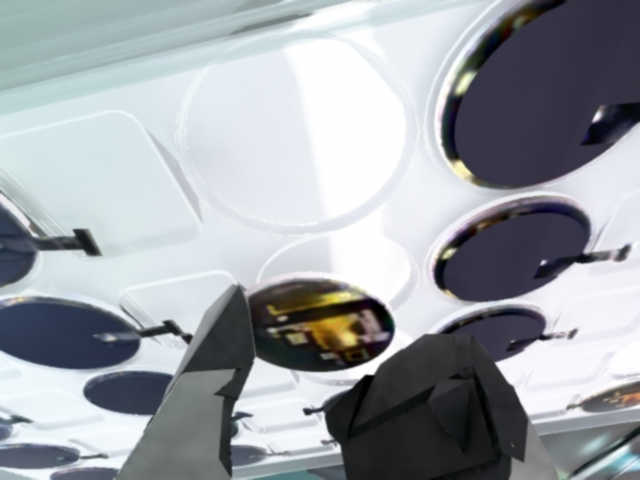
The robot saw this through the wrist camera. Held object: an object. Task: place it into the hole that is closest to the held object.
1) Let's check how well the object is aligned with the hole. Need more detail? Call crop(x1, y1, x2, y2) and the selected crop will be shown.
crop(160, 110, 530, 480)
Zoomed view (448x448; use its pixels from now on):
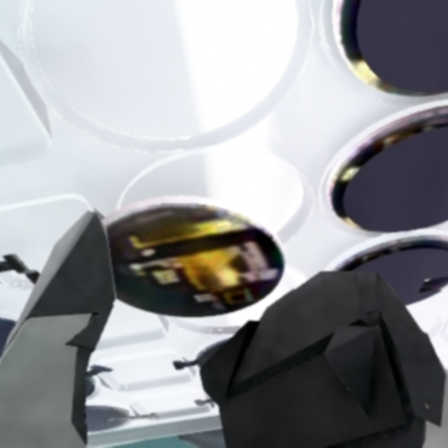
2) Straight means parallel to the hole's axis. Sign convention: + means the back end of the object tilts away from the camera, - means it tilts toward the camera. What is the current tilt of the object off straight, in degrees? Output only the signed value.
-4
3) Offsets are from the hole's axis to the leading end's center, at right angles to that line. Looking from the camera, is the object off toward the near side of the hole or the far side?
Near side
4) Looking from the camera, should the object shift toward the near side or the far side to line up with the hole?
Far side
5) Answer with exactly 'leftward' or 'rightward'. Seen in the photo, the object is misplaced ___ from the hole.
leftward
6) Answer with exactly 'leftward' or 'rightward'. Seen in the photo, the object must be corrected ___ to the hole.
rightward
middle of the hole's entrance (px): [214, 218]
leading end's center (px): [185, 258]
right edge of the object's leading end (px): [284, 257]
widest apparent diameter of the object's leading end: 196 px
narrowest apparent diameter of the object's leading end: 113 px
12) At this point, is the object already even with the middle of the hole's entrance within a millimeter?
no
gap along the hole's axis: 11.4 mm
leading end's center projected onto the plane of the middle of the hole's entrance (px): [182, 219]
